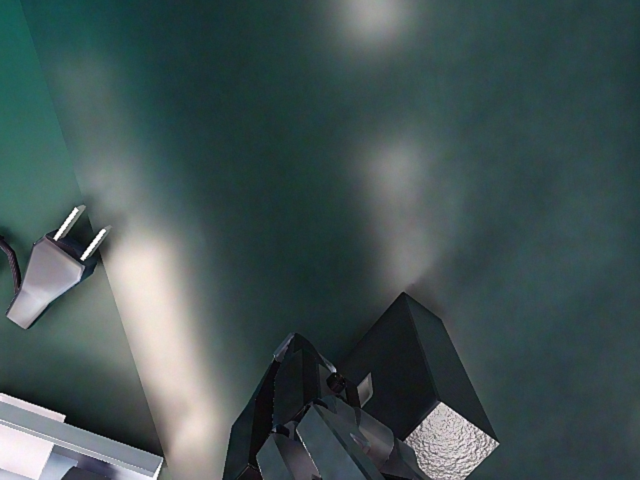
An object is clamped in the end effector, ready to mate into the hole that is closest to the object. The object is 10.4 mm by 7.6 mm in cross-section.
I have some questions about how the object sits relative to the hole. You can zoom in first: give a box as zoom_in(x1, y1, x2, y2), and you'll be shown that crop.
zoom_in(270, 310, 440, 480)
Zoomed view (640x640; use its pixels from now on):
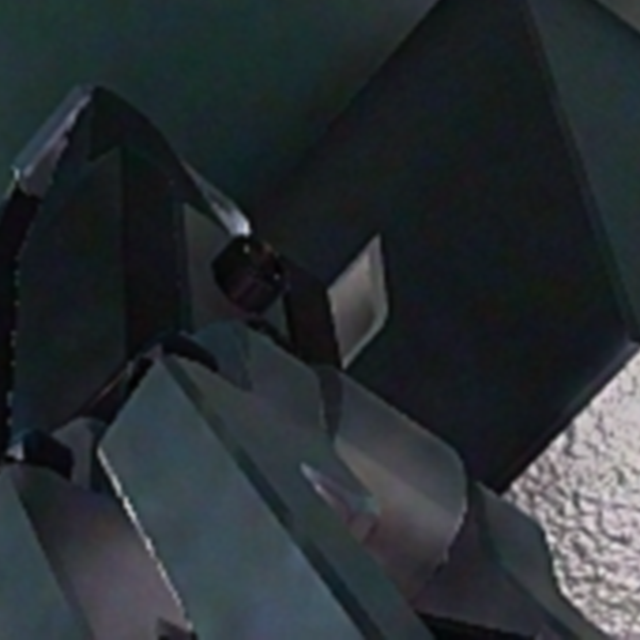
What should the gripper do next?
Tilt the object's back end 4 degrees toward the bottom of the picture, pivoting on its leading end. Twist it 19 degrees clockwise, as seen from its back end. Move the object 2 mm away from the viewer. Then slide it straight in.
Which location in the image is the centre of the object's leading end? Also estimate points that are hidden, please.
(211, 262)
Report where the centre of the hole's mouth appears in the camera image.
(321, 343)
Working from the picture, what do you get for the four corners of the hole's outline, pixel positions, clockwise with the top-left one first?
(368, 252), (375, 323), (273, 437), (272, 360)
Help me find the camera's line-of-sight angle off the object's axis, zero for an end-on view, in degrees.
74 degrees
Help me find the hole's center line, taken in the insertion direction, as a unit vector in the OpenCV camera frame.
[0.80, 0.59, 0.13]
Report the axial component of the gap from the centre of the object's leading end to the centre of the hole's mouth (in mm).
14 mm
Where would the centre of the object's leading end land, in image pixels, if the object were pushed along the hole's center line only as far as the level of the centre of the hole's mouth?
(328, 344)
